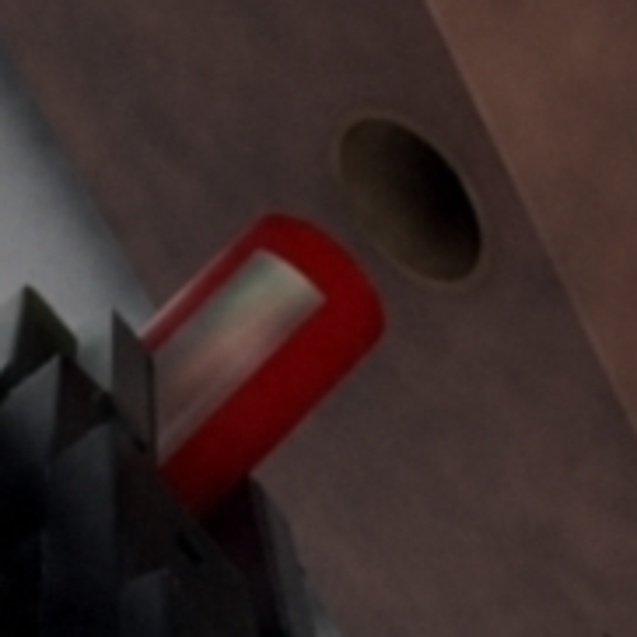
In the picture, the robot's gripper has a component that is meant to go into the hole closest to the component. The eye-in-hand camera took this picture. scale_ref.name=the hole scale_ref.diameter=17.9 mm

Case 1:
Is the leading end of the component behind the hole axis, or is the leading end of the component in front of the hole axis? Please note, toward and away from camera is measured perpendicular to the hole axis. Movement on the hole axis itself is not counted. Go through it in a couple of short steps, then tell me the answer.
Leading end at (318, 279), hole at (408, 201)
Gap along the axis ≈ 11.6 mm
Pushed straight in, it lands at (402, 213)
Its miss has a component of 12.5 px away from the viewer
Scale that way ≈ 5.69 px/mm
Offset = 12.5 / 5.69 = 2.2 mm
Answer: behind
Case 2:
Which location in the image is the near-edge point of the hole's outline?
(451, 167)
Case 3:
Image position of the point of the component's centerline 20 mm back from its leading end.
(177, 420)
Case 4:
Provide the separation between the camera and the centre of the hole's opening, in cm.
18.7 cm
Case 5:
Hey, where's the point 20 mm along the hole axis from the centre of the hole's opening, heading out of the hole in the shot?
(259, 318)
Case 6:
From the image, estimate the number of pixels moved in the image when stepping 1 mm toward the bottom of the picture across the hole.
10.6
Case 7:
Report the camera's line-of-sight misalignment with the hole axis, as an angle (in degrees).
58 deg
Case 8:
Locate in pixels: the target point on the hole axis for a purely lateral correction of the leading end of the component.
(323, 267)
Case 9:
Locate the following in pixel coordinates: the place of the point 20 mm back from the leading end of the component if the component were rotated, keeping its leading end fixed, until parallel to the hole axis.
(163, 400)
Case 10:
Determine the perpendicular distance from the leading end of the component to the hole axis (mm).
2.3 mm
